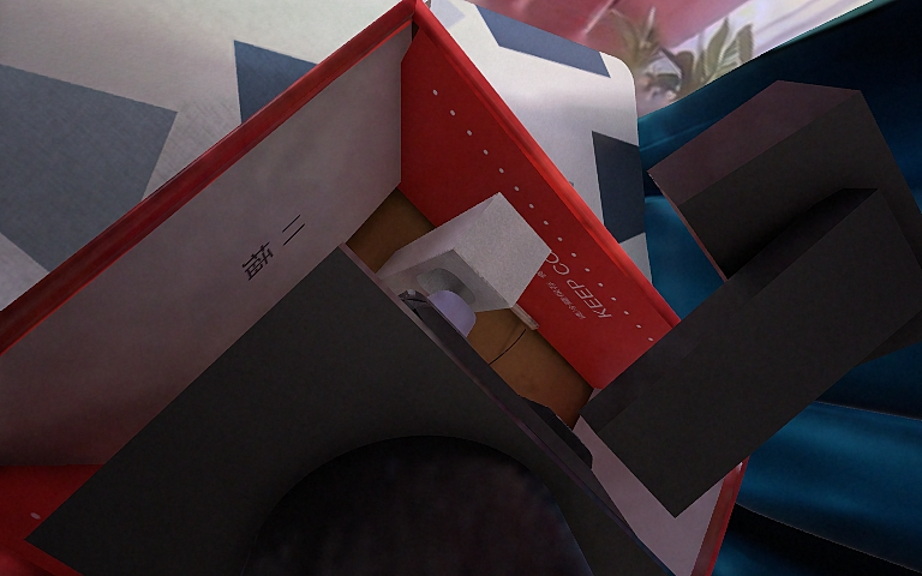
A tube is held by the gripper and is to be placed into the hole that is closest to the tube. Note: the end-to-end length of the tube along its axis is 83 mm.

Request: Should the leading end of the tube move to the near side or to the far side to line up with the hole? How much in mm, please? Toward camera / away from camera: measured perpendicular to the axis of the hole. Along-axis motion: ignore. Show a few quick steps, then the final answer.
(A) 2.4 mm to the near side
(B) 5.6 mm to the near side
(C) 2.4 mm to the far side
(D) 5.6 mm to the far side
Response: Leading end at (442, 313), hole at (444, 289)
Gap along the axis ≈ 10.6 mm
Pushed straight in, it lands at (456, 295)
Its miss has a component of 2.0 px to the near side
Scale that way ≈ 0.83 px/mm
Offset = 2.0 / 0.83 = 2.4 mm
Answer: C
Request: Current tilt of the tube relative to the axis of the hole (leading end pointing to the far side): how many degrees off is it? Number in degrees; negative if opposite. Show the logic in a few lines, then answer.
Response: If it were straight, the tube would be seen about 71° from end-on
It's seen about 57° from end-on
Its rear end leans 71 - 57 = 14° to the near side, so its leading end points to the far side
Answer: 14
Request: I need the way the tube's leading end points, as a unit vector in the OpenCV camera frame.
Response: [0.46, -0.66, 0.60]
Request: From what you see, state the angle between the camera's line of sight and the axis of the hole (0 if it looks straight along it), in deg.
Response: 68 deg
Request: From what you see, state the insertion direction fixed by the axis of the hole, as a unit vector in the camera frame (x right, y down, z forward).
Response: [0.56, -0.73, 0.39]
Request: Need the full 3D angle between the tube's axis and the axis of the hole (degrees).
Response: 14 deg
